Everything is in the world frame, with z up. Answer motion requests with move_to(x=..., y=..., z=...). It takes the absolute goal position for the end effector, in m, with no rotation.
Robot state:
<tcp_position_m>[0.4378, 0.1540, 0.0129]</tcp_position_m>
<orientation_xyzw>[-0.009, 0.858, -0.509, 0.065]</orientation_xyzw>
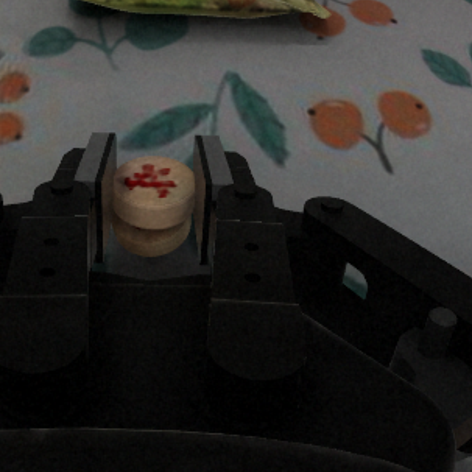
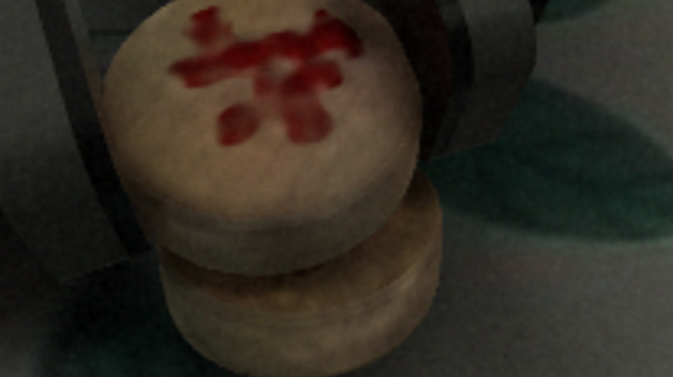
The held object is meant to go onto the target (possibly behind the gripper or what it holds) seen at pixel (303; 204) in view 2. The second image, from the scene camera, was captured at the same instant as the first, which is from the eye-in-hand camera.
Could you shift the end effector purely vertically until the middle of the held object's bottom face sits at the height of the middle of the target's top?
move_to(x=0.4378, y=0.1540, z=0.0078)
